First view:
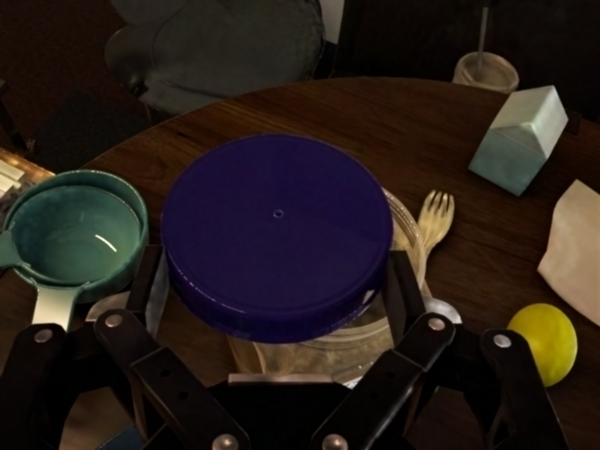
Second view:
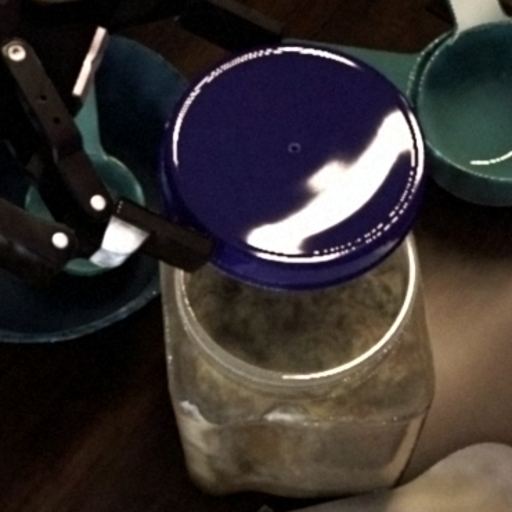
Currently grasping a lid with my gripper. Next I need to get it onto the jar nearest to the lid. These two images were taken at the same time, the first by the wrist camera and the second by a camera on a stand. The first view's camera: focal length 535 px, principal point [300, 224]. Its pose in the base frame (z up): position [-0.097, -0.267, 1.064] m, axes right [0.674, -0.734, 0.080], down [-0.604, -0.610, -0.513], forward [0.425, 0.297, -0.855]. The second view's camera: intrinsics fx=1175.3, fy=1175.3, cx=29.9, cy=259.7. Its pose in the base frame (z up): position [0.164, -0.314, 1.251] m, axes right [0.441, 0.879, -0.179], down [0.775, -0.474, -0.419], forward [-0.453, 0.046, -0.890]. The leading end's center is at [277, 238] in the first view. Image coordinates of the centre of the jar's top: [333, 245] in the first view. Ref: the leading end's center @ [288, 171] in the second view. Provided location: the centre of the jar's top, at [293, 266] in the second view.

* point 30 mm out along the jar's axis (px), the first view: [342, 210]
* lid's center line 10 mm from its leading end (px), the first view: [278, 224]
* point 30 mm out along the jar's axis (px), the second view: [295, 230]
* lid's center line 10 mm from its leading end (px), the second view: [292, 158]
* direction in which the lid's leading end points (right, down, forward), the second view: [0.09, 0.42, 0.90]
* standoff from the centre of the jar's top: 21.1 mm
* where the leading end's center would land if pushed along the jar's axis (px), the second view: [287, 199]
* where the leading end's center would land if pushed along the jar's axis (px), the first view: [275, 261]
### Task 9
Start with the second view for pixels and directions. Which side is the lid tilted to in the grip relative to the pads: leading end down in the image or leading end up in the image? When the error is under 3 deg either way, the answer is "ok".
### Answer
ok
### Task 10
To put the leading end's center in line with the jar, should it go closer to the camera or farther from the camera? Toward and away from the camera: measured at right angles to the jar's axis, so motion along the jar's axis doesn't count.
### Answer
closer
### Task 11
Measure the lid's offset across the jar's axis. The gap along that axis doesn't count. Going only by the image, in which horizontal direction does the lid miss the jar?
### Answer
Leftward
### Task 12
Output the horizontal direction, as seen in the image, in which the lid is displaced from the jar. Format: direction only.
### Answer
left
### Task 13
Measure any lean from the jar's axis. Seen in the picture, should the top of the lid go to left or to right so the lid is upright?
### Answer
left
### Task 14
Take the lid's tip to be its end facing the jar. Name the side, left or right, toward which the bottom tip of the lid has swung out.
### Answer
left
